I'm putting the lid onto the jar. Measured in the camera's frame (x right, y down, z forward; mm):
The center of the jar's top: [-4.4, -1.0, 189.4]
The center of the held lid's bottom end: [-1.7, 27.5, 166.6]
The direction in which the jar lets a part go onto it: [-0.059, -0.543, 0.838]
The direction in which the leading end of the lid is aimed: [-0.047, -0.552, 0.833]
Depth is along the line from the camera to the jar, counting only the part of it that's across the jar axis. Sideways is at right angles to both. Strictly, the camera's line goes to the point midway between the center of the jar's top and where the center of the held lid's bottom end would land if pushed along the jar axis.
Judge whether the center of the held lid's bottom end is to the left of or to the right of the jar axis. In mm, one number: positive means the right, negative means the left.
0.1
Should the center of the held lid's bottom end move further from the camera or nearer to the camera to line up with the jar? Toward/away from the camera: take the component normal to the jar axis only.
nearer
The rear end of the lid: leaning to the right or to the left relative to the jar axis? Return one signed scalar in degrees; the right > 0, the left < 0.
-1
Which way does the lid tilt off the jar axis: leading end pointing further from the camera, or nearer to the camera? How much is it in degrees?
1° nearer
